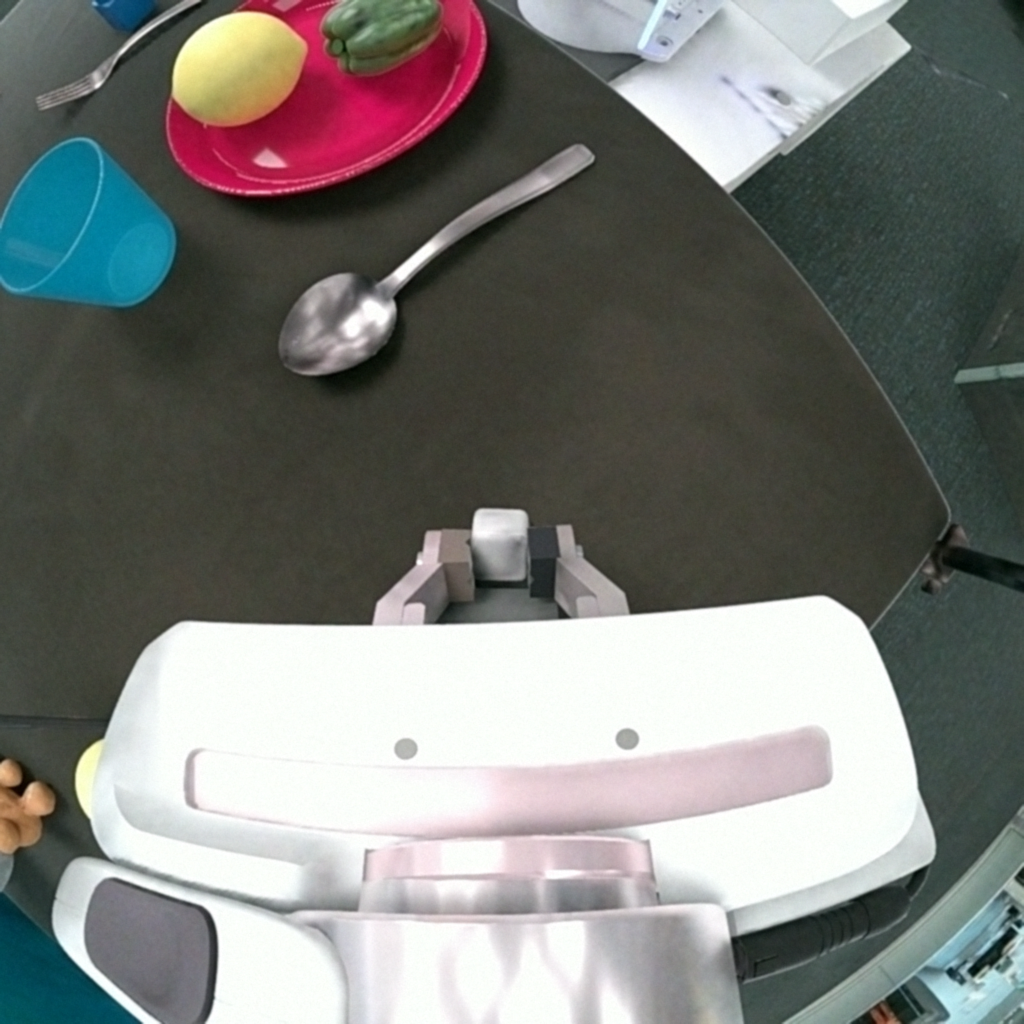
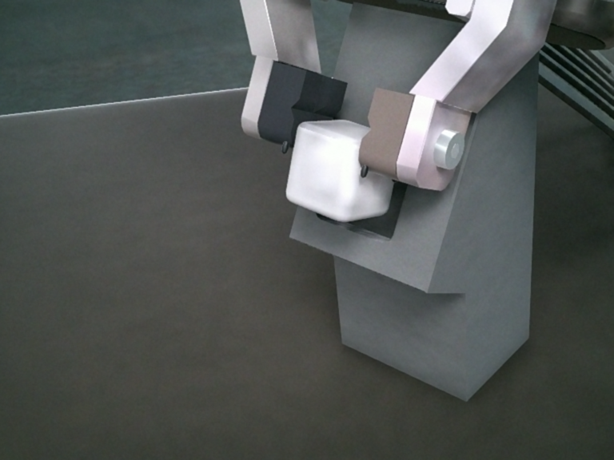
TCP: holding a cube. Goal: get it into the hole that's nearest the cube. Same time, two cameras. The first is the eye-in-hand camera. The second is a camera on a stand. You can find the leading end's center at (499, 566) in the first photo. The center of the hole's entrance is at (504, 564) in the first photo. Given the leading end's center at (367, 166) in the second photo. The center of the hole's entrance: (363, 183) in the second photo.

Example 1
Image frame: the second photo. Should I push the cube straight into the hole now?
Not yet. Tilt the cube's rear end 10° toward the top of the picture, pivoting on its leading end. Shift the cube 4.1 mm toward the bottom of the picture and 2.5 mm further from the camera. Then push it straight in.

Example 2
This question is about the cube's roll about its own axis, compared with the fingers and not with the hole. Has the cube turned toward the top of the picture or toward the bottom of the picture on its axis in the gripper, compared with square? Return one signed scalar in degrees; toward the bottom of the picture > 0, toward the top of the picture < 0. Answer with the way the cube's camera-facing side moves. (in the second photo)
1

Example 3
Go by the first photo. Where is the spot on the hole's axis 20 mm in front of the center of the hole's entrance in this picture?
(506, 522)

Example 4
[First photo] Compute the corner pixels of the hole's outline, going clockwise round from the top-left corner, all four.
(472, 542), (535, 543), (539, 589), (470, 588)

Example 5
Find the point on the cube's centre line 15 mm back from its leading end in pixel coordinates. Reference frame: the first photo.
(500, 529)

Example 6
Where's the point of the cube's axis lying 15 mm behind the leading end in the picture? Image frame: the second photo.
(327, 171)

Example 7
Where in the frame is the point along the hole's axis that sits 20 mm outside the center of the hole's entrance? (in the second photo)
(313, 175)

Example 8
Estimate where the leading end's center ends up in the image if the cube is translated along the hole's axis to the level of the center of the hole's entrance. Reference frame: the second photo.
(375, 167)

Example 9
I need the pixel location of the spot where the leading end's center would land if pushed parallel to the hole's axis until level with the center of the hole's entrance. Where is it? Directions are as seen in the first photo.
(499, 573)
